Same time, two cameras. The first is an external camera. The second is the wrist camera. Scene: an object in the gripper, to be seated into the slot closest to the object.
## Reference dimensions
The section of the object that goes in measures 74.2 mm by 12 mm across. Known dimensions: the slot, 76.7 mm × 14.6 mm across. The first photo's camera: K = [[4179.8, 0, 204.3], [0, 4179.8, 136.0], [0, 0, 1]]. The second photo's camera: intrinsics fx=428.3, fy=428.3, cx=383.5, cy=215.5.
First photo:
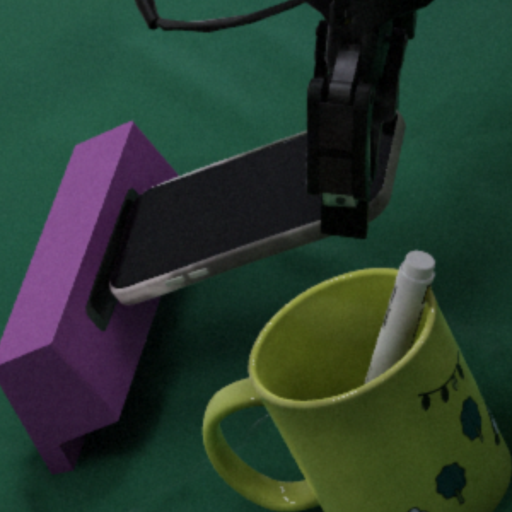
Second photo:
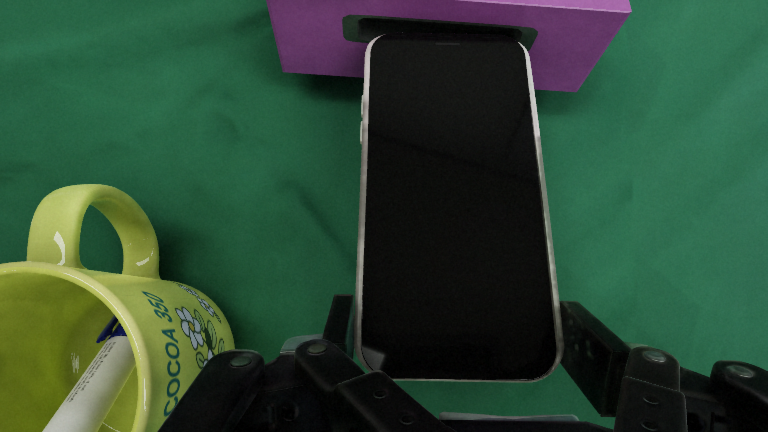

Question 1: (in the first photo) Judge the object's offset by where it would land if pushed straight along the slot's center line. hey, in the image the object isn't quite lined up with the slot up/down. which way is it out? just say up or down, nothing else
up
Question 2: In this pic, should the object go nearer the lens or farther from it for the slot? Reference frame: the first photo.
Nearer
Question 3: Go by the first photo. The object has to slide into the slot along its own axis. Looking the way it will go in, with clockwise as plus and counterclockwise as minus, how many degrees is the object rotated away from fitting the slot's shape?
-2°
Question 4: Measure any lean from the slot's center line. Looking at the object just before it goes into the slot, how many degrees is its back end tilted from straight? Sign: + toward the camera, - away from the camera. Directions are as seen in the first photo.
-4°
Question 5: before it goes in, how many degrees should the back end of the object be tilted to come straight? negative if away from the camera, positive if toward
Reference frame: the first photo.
+4°
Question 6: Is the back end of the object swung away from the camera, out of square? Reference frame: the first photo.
Yes
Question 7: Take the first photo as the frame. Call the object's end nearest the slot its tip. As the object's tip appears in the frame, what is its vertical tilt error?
Tip tilted up
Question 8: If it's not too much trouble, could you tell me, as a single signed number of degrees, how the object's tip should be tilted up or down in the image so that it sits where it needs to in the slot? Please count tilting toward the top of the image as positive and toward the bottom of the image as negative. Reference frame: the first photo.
-3°
